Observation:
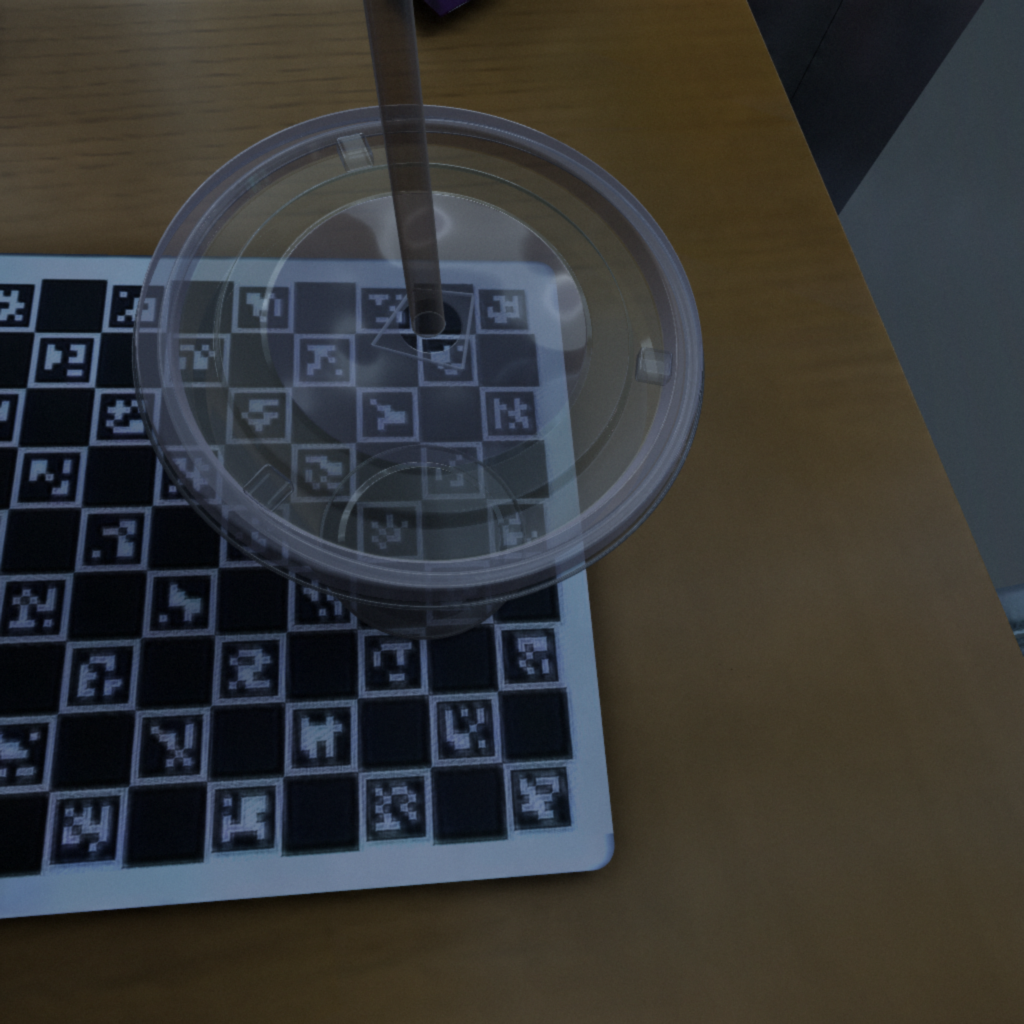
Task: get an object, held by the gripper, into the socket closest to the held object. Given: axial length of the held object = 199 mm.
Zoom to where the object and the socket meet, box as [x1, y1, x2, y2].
[310, 160, 580, 430]
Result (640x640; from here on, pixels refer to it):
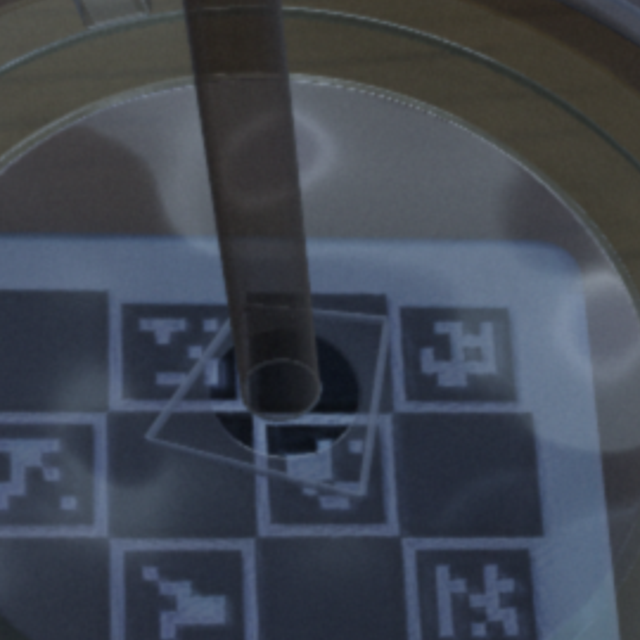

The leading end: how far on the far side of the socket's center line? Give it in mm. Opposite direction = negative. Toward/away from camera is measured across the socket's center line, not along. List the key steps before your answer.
Leading end at (280, 391), socket at (280, 403)
Gap along the axis ≈ 1.3 mm
Pushed straight in, it lands at (280, 401)
Its miss has a component of 2.2 px farther from the camera
Scale that way ≈ 11.42 px/mm
Offset = 2.2 / 11.42 = 0.2 mm
Answer: +0.2

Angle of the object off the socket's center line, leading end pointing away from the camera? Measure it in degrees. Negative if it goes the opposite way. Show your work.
If it were straight, the object would be seen about 34° from end-on
It's seen about 42° from end-on
Its top leans 42 - 34 = 8° farther from the camera, so its leading end points closer to the camera
Answer: -8

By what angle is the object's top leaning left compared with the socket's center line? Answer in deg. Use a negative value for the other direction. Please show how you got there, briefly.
Leading end at (280, 391)
30 mm back along its center line: (238, 53)
If it were straight, that would be at (296, 105)
The difference has a component of 61.7 px left
At about 16.67 px/mm, that's 61.7 / 16.67 = 3.7 mm
Its top leans asin(3.7 / 30) = 7° that way, so its leading end points right
Answer: +7

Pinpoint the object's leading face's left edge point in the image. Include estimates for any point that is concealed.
(239, 391)

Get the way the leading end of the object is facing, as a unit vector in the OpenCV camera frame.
[0.00, 0.50, 0.87]

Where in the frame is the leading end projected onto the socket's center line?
(281, 393)

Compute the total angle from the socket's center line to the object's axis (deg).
10 degrees

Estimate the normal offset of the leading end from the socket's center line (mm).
0.2 mm
